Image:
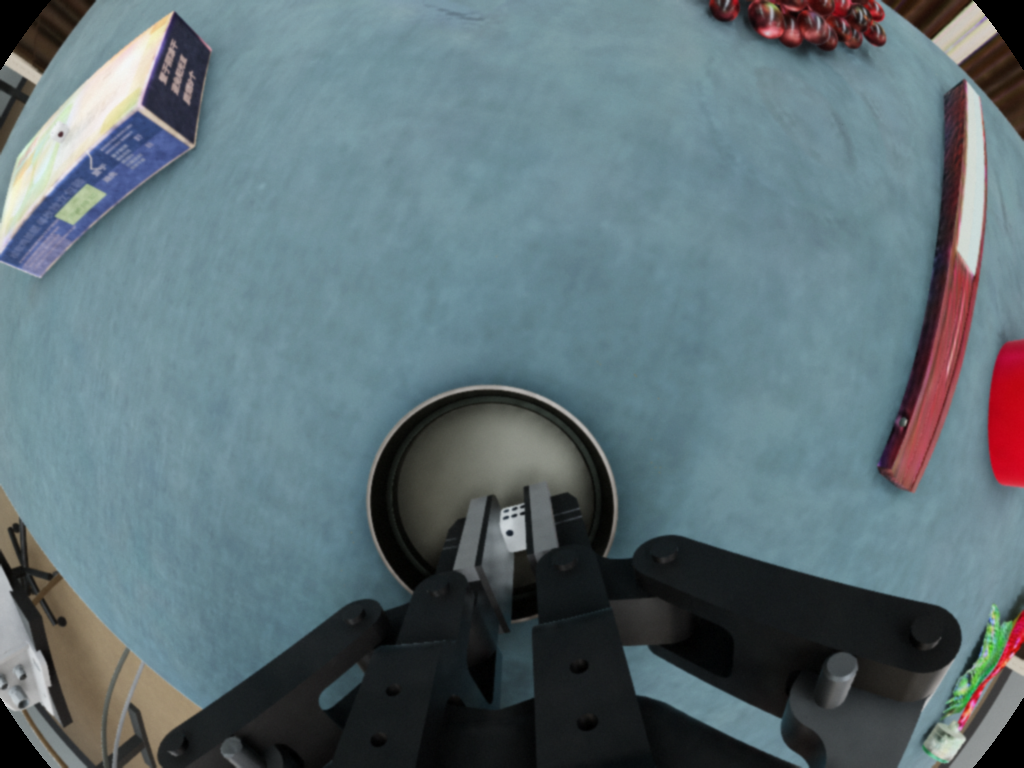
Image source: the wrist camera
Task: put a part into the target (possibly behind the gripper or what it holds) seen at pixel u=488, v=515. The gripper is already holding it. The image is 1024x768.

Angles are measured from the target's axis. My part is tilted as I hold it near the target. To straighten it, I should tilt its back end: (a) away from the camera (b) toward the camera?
b

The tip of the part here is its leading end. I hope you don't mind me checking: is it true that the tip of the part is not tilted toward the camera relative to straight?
No

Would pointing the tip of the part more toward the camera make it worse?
Yes

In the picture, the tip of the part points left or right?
left

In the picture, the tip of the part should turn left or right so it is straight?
right

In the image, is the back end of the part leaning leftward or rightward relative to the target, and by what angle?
Rightward, 3°

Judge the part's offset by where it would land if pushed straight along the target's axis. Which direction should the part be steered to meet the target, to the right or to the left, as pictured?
It should be steered to the left.

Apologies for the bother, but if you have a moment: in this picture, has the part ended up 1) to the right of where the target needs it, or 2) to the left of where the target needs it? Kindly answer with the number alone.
1

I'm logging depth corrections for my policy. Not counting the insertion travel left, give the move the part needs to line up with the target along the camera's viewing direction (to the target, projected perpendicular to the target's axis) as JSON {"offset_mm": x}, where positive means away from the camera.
{"offset_mm": 2.2}

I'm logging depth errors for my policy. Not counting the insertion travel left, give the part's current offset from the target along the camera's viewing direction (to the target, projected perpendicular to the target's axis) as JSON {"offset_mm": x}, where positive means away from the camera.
{"offset_mm": -2.2}

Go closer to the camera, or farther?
Farther.
